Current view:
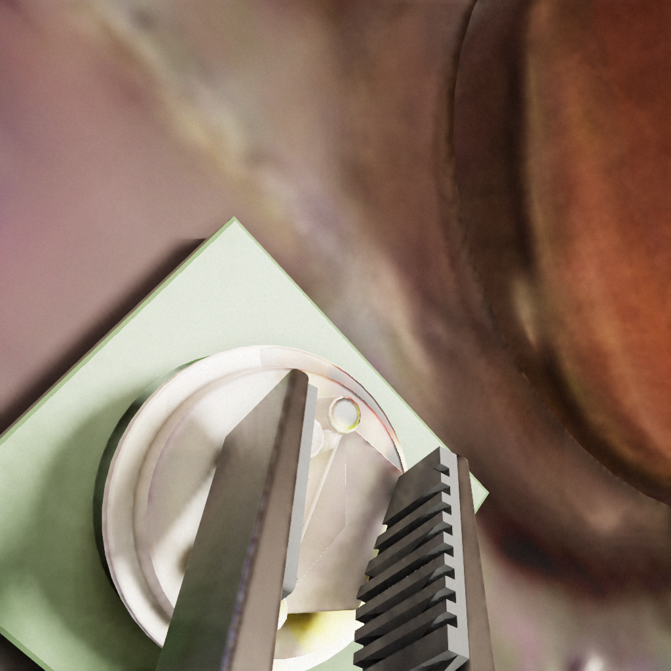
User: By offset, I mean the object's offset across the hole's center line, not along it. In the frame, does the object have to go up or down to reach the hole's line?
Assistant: It has to go up in the frame.
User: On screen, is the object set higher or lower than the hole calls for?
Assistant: lower
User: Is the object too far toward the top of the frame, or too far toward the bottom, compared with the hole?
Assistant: Too far toward the bottom
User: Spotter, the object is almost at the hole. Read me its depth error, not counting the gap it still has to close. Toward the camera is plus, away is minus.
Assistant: +4.0 mm
